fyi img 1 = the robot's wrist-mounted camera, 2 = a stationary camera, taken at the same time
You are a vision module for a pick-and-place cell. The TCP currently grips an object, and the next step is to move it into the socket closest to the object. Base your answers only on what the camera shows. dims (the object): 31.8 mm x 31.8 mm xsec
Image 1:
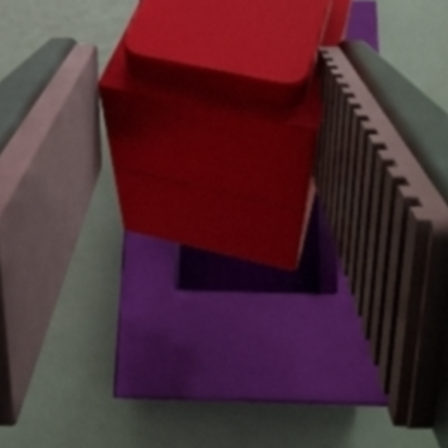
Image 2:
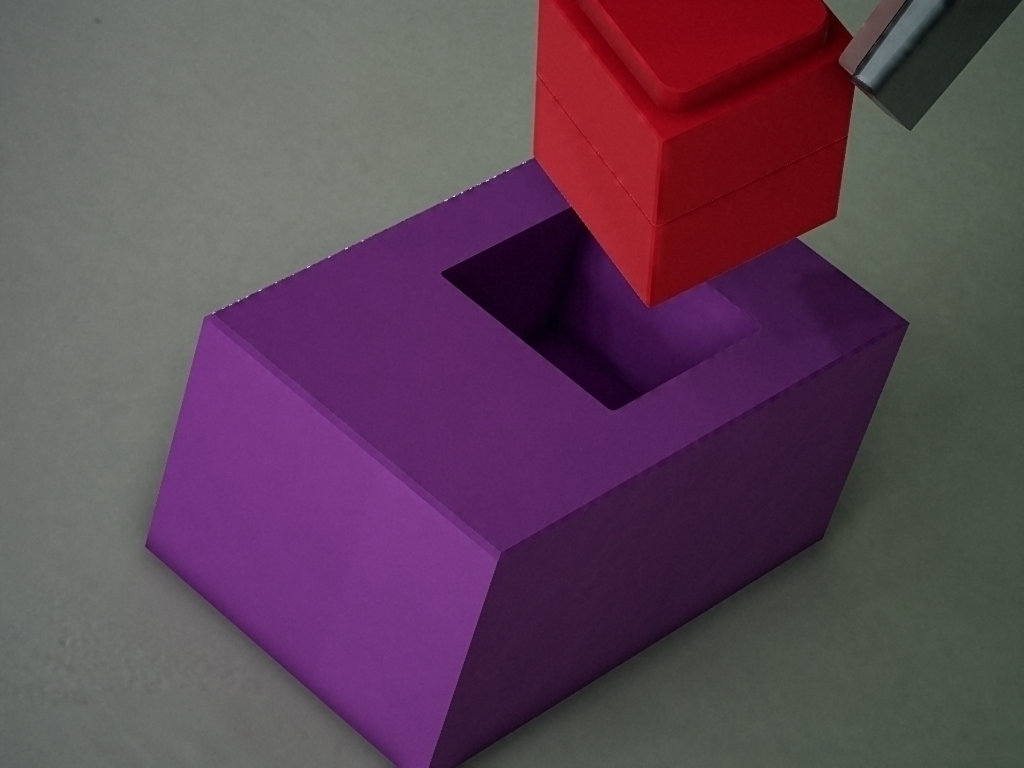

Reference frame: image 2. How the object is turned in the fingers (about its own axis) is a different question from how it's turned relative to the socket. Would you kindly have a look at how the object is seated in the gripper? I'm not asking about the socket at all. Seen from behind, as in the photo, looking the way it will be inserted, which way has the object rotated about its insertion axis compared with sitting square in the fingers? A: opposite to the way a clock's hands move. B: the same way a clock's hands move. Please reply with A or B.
B
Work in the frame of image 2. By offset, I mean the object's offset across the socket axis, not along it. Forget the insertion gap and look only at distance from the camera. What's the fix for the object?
Move it away from the camera.
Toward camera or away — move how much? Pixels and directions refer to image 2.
2.9 mm away from the camera.
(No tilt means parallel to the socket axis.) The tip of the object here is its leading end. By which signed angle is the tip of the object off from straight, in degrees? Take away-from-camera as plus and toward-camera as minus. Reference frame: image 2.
+18°
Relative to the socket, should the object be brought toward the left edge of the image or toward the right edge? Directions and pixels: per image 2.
It should be brought toward the left edge.
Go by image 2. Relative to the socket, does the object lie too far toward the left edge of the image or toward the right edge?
It lies too far toward the right edge.
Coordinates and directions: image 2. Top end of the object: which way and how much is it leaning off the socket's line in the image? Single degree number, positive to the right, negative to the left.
-9°
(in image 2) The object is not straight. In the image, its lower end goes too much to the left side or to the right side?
right
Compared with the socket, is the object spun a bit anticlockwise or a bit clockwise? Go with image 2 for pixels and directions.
clockwise
